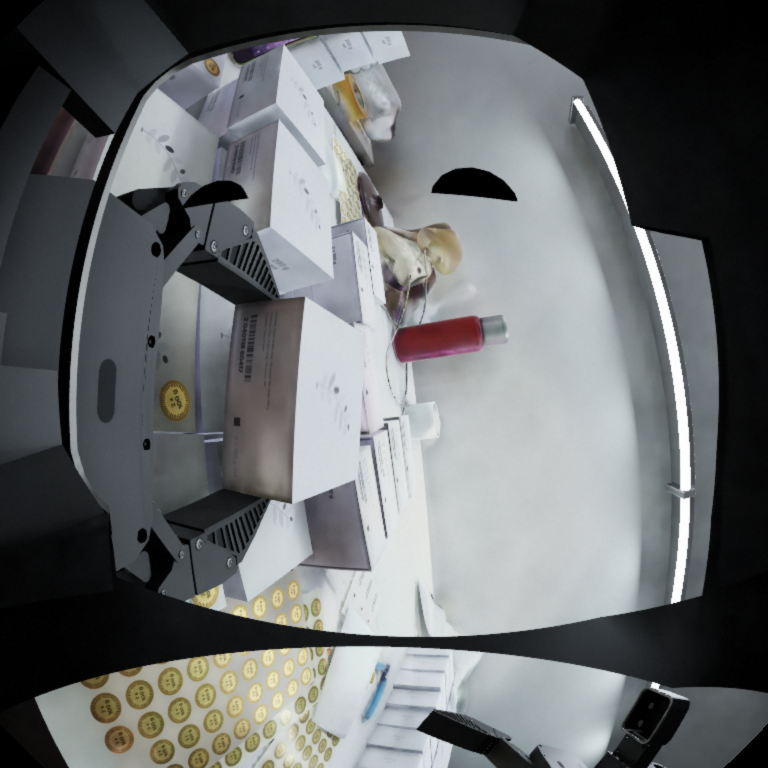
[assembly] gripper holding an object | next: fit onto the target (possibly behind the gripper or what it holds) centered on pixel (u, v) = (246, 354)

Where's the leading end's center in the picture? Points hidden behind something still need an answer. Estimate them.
(270, 400)
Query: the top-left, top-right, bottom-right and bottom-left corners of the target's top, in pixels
(202, 263), (279, 300), (287, 428), (202, 433)
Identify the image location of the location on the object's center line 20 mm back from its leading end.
(296, 401)
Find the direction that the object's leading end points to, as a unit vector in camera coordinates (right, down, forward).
[-0.95, -0.02, 0.30]
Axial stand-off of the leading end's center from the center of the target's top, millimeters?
15.7 mm
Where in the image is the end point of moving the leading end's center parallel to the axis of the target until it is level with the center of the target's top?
(252, 402)
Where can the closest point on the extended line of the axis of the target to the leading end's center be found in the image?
(264, 349)
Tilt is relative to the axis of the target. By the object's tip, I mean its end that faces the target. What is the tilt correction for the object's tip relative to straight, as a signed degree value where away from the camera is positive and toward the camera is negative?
-2°
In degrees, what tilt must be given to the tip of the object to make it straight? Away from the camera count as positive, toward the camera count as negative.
-2°
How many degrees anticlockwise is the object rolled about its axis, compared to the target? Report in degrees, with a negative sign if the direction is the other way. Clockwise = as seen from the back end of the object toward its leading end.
-1
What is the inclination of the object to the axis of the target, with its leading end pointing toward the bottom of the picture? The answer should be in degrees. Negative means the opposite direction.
-9
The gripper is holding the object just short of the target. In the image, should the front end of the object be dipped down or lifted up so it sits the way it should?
down
